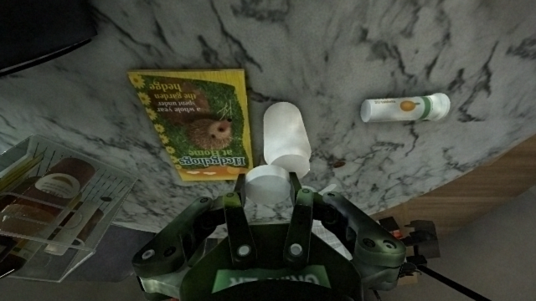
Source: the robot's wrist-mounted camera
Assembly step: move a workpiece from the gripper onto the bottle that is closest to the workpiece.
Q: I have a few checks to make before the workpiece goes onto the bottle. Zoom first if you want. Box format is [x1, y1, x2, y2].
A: [180, 90, 320, 230]
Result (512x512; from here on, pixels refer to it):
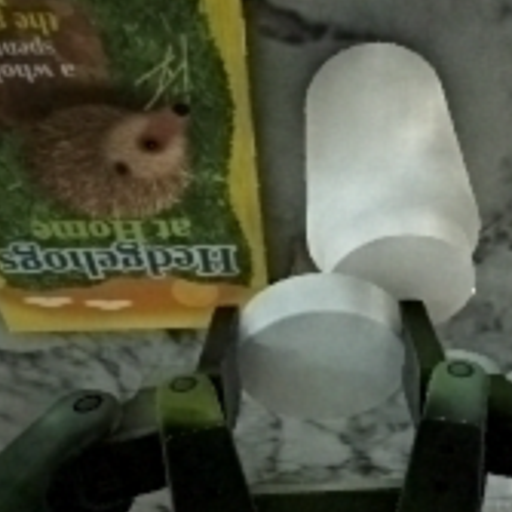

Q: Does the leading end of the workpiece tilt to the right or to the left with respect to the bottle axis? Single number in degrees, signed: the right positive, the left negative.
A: -0.8

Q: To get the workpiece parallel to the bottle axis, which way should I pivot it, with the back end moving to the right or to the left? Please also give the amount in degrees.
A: Left, 0.8°

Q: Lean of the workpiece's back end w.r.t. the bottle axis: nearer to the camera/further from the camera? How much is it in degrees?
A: Nearer, 3.6°

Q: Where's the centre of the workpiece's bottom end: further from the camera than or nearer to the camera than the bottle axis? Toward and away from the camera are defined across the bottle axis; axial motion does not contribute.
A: Further

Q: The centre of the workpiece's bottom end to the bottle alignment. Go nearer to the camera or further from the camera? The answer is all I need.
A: Nearer

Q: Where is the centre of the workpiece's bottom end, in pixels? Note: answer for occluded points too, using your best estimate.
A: x=321, y=332

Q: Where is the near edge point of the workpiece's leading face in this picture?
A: x=312, y=273

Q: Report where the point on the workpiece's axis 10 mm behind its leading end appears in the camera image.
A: x=322, y=361

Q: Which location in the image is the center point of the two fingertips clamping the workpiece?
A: x=321, y=328

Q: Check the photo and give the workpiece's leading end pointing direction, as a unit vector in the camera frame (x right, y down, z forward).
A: [-0.03, -0.63, 0.77]

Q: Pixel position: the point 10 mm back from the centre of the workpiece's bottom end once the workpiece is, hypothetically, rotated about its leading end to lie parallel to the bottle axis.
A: x=322, y=362

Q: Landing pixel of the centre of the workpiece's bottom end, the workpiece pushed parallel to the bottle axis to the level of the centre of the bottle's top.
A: x=321, y=318
